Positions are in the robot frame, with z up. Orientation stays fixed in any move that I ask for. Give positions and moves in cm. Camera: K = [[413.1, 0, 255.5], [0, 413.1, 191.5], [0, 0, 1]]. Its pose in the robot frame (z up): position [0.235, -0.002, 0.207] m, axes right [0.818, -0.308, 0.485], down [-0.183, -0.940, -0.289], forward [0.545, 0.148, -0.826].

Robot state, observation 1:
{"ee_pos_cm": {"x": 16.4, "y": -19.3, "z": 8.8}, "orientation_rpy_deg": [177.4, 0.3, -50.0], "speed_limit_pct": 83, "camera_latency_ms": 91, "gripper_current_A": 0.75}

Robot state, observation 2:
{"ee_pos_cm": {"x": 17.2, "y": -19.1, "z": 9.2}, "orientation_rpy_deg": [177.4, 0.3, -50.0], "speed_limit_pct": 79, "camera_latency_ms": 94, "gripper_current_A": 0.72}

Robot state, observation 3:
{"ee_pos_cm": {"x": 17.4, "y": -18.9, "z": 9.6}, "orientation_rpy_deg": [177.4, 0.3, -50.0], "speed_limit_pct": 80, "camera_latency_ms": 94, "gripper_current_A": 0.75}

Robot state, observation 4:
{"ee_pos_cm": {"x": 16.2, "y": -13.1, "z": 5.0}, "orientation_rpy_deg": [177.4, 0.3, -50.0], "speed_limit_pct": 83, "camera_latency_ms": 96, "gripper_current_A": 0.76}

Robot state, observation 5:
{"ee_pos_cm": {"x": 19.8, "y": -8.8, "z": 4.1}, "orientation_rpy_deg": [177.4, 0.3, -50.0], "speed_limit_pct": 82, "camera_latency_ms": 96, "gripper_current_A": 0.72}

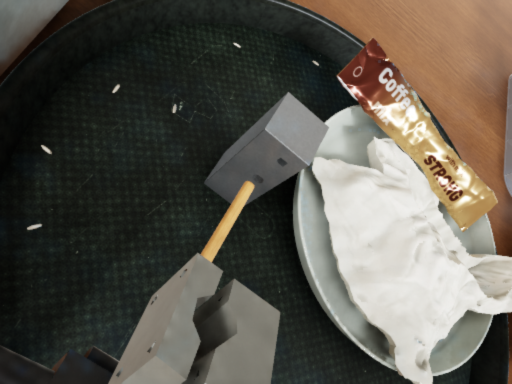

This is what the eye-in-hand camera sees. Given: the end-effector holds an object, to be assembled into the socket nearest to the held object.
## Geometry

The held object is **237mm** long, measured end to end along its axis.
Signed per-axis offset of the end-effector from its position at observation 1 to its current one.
{"x": 3.4, "y": 10.5, "z": -4.7}

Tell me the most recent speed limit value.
82%

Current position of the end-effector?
{"x": 19.8, "y": -8.8, "z": 4.1}
